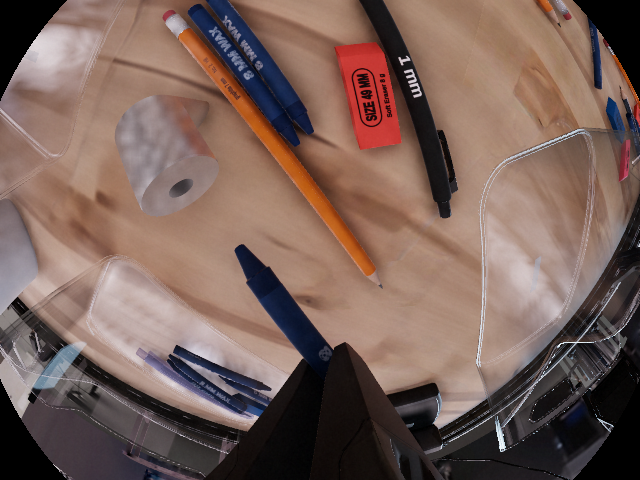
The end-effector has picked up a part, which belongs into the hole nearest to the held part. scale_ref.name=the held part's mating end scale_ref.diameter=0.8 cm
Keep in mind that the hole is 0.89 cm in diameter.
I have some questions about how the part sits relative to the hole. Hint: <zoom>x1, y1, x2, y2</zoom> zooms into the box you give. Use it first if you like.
<zoom>100, 120, 350, 370</zoom>
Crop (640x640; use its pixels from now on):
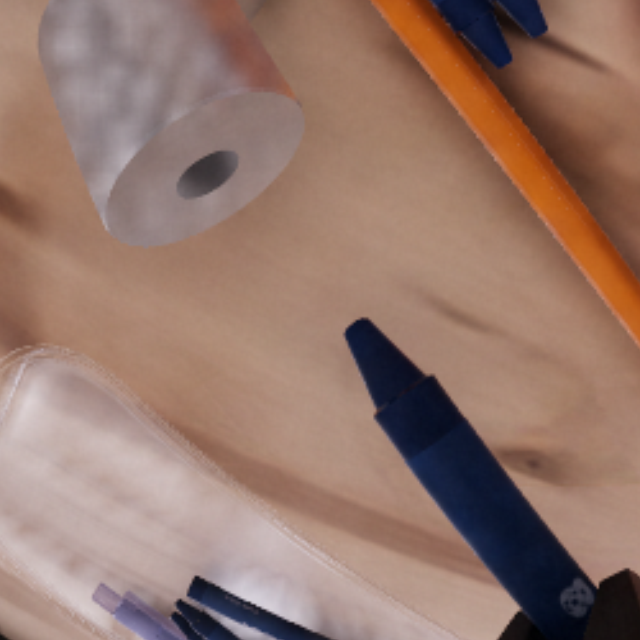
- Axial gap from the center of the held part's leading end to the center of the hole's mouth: 26.7 mm
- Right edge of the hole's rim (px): (238, 155)
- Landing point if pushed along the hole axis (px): (237, 138)
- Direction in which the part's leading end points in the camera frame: [-0.58, -0.82, -0.02]
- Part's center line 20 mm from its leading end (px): (462, 476)
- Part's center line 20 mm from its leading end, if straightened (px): (464, 476)
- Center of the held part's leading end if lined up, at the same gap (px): (318, 356)
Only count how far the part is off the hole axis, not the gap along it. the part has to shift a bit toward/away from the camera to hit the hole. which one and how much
away, 3.9 mm
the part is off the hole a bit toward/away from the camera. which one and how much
toward, 3.9 mm
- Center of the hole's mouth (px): (208, 175)
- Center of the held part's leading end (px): (354, 324)
